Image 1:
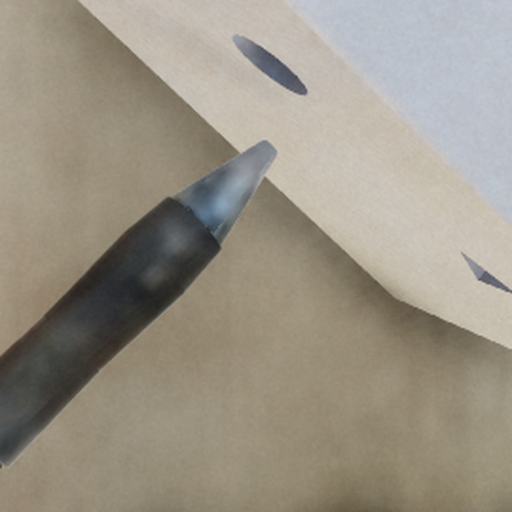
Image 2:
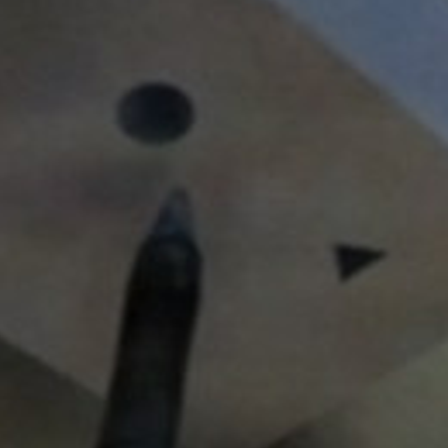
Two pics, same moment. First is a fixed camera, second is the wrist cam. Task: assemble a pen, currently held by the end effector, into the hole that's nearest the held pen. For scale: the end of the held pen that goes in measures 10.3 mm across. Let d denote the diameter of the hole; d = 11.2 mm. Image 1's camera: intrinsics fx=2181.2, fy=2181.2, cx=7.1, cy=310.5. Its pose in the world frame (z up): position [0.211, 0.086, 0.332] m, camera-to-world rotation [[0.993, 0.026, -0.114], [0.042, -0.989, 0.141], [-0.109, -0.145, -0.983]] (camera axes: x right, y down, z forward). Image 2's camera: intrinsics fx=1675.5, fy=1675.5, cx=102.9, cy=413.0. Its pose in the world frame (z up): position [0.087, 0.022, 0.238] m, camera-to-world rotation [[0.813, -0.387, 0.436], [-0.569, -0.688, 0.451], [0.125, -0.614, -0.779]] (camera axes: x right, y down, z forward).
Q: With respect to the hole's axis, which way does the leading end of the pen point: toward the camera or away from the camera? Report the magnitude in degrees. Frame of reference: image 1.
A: Toward, 1 degree
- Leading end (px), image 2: [179, 192]
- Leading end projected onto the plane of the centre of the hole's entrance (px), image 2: [179, 163]
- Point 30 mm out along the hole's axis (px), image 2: [154, 270]
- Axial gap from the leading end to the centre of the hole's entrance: 5.9 mm
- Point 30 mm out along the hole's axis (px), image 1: [110, 265]
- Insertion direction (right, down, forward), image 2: [0.02, -0.78, 0.62]
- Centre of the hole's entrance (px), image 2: [155, 114]
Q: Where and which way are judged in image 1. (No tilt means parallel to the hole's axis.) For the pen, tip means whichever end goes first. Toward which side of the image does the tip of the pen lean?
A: Right
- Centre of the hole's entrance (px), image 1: [269, 65]
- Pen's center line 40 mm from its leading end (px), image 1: [37, 381]
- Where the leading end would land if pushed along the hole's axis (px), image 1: [301, 107]
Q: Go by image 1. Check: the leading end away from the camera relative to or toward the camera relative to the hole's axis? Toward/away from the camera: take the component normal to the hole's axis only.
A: Away
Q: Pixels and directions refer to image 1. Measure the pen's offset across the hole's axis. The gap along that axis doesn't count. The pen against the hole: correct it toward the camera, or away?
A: toward the camera
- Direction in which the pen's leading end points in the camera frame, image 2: [0.13, -0.77, 0.63]
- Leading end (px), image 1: [271, 145]
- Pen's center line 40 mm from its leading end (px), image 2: [147, 408]
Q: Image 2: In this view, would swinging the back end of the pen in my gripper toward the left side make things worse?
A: Yes
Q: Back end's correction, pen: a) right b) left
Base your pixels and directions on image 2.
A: a
